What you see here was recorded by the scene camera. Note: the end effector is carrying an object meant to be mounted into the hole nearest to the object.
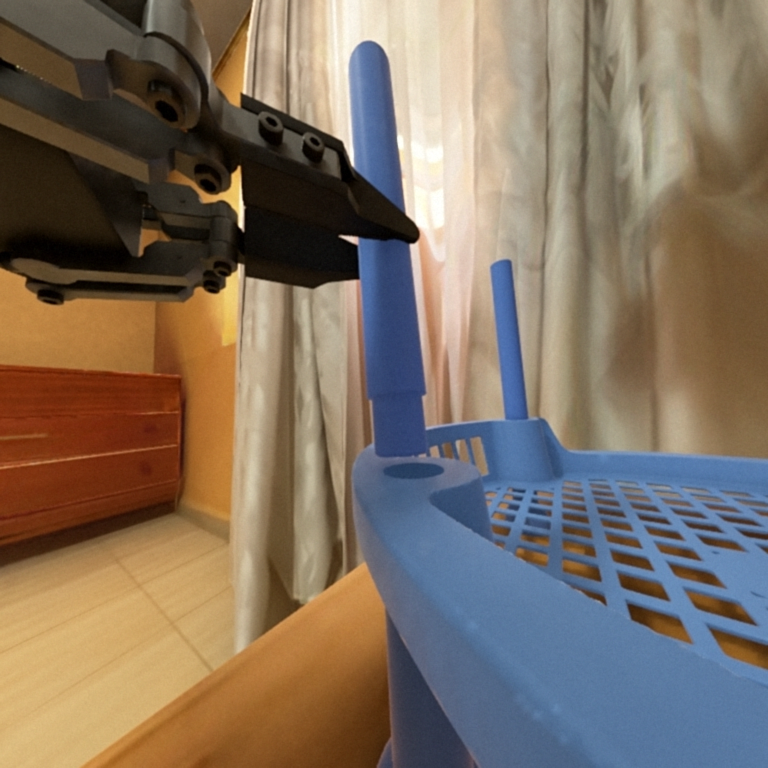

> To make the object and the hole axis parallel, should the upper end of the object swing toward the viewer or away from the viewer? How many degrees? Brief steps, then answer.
If it were straight, the object would be seen about 79° from end-on
It's seen about 86° from end-on
Its upper end leans 86 - 79 = 7° away from the viewer, so its bottom points toward the viewer
Final answer: 7° toward
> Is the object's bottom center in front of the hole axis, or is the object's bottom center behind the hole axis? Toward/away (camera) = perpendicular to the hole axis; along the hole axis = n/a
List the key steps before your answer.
Bottom at (401, 455), hole at (413, 469)
Gap along the axis ≈ 3.4 mm
Pushed straight in, it lands at (402, 465)
Its miss has a component of 4.9 px away from the viewer
Scale that way ≈ 0.77 px/mm
Offset = 4.9 / 0.77 = 6.4 mm
Final answer: Behind
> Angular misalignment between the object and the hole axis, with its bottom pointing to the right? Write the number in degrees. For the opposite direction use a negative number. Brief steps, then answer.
Bottom at (401, 455)
50 mm back along its center line: (390, 319)
If it were straight, that would be at (392, 312)
The difference has a component of 3.7 px to the left
At about 2.71 px/mm, that's 3.7 / 2.71 = 1.4 mm
Its upper end leans asin(1.4 / 50) = 2° that way, so its bottom points to the right
Final answer: 2
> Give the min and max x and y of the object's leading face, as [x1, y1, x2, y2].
[375, 452, 428, 457]
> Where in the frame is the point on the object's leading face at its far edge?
(402, 453)
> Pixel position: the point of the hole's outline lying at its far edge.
(412, 462)
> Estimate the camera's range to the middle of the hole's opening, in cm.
8.1 cm
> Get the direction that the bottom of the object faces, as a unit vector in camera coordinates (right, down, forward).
[0.07, 0.97, -0.22]
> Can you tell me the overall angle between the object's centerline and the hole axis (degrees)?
7
